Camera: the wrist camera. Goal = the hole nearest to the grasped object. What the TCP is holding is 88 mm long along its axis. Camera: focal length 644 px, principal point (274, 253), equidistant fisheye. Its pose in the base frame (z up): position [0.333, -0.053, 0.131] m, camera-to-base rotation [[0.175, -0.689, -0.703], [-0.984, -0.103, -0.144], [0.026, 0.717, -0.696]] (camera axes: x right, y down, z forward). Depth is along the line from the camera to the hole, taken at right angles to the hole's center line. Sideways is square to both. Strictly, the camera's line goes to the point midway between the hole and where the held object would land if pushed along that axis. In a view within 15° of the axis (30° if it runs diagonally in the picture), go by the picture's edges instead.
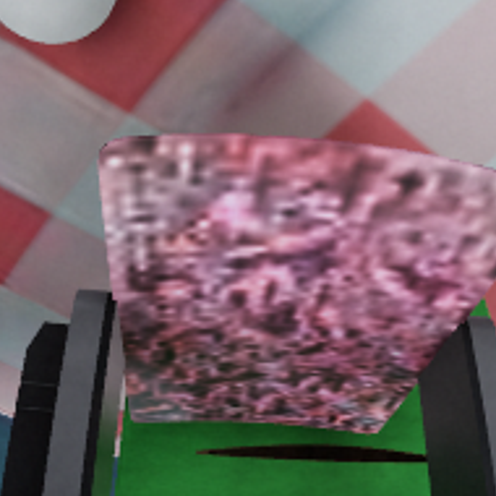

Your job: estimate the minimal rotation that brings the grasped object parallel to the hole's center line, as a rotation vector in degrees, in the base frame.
[0, 8, -2]

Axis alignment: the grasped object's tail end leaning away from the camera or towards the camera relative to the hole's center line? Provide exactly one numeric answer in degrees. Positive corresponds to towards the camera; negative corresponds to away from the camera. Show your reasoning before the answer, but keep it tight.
If it were straight, the grasped object would be seen about 30° from end-on
It's seen about 22° from end-on
Its tail end leans 30 - 22 = 8° towards the camera, so its leading end points away from the camera
Answer: +8

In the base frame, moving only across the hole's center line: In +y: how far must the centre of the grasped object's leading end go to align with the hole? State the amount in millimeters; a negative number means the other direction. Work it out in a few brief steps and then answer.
Move right ≈ 18.7 mm, along [0.00, -0.92, 0.39]
Move away from the camera ≈ 2.8 mm, along [0.00, -0.39, -0.92]
y: 18.7 × -0.92 + 2.8 × -0.39 = -18.3 mm
Answer: -18.3

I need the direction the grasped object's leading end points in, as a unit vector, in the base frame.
[-0.99, -0.04, -0.14]
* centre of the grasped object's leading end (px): (255, 426)
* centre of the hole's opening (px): (331, 453)
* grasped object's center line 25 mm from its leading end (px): (270, 381)
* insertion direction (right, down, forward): [-0.18, 0.69, 0.70]
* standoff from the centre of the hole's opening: 2.6 mm
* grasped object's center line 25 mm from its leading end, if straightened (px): (274, 366)
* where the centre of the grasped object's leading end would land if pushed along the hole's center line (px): (254, 431)
